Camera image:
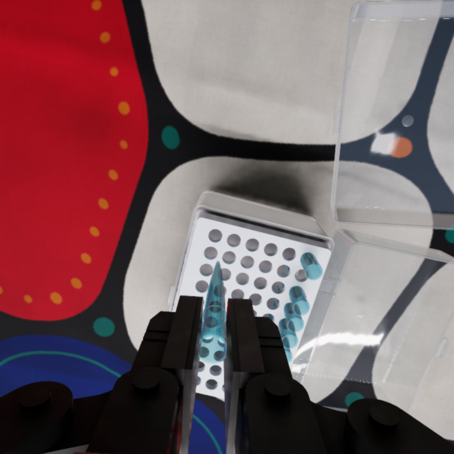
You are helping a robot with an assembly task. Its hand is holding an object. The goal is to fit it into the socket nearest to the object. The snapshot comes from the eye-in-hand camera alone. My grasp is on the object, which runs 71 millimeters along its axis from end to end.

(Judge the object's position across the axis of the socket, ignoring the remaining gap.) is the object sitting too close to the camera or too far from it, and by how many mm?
too close to the camera, 1.7 mm
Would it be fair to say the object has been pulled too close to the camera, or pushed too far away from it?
pulled
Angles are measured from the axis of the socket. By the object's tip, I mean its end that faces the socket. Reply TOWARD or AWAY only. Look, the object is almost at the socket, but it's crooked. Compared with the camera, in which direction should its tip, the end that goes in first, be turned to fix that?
TOWARD
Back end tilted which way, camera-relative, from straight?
Toward the camera.
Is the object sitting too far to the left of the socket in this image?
No
